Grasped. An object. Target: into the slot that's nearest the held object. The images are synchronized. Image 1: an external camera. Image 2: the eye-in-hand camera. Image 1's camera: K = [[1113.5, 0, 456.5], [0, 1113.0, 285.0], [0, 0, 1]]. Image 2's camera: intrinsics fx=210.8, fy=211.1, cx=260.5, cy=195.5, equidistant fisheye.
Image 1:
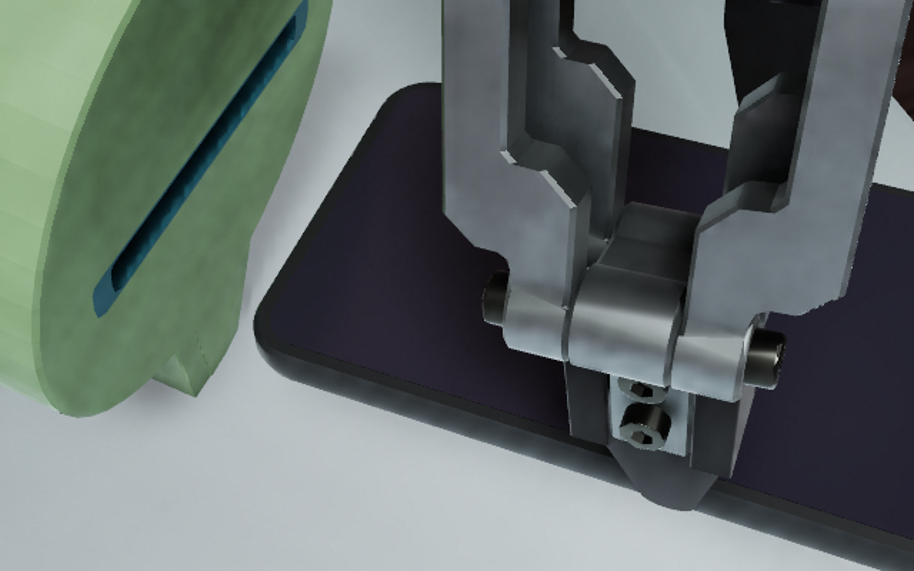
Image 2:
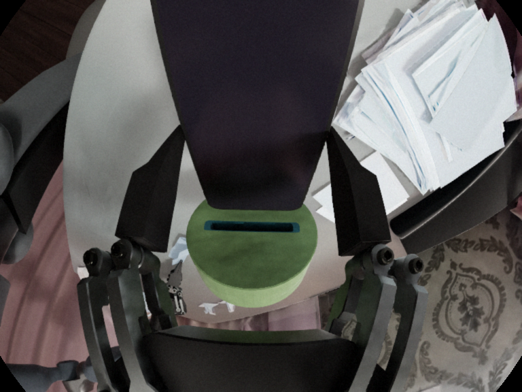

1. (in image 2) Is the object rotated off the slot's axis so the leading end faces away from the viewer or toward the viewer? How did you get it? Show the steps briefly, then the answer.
If it were straight, the object would be seen about 43° from end-on
It's seen about 29° from end-on
Its tail end leans 43 - 29 = 14° toward the viewer, so its leading end points away from the viewer
=> away
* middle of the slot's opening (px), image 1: [212, 144]
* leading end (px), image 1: [326, 207]
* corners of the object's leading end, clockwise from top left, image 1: [391, 83], [395, 112], [252, 349], [242, 323]
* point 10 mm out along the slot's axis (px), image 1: [260, 164]
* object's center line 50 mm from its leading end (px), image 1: [582, 277]
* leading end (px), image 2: [255, 206]
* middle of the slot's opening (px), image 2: [251, 226]
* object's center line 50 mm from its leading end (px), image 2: [255, 162]
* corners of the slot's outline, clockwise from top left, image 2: [211, 221], [292, 223], [293, 231], [209, 229]
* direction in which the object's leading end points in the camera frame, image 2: [-0.02, 0.53, 0.85]
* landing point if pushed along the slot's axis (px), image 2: [255, 226]
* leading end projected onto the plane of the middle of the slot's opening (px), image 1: [204, 155]

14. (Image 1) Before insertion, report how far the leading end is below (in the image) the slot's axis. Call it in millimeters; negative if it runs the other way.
2.5

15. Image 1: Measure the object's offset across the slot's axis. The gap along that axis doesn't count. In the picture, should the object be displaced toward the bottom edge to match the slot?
No
